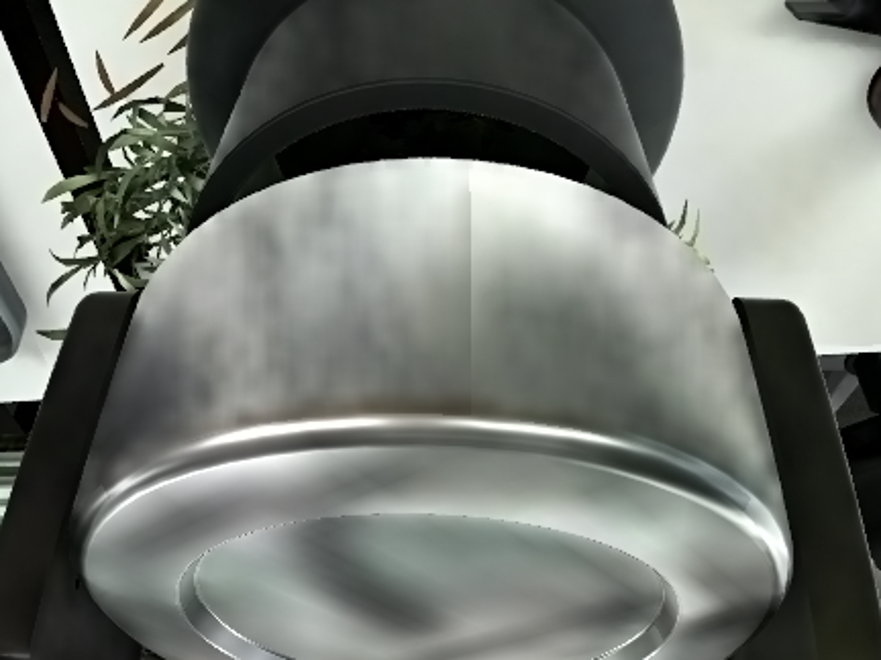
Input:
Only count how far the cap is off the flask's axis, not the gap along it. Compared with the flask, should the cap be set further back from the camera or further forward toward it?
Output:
Further forward

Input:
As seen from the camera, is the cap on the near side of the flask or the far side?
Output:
far

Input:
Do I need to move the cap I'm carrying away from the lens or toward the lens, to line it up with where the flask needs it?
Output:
I need to move it toward the lens.

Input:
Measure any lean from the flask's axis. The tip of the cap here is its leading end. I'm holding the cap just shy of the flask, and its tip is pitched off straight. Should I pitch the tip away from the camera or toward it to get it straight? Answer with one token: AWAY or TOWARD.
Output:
AWAY

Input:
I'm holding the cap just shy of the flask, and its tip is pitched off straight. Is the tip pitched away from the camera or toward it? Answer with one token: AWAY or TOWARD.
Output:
TOWARD

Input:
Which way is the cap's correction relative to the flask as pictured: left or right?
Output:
Left

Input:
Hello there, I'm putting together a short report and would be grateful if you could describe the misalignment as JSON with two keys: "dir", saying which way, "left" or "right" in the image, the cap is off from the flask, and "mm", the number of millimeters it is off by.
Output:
{"dir": "right", "mm": 1.2}
